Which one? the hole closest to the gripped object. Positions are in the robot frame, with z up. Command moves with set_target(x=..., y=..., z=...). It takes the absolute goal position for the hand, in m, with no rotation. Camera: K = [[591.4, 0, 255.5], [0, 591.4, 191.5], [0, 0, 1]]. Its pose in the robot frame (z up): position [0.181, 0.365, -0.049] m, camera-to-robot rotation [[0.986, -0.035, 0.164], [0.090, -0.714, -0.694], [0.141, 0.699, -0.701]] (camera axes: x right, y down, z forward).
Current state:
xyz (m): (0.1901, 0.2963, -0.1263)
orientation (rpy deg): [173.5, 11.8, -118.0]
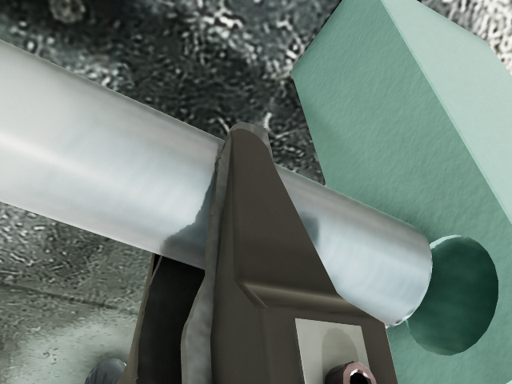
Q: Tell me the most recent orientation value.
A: [173.5, 11.8, -118.0]
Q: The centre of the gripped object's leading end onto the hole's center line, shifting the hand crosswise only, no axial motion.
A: set_target(x=0.1934, y=0.3030, z=-0.1175)
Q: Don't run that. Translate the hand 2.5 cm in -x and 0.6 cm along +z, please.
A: set_target(x=0.1651, y=0.2963, z=-0.1203)
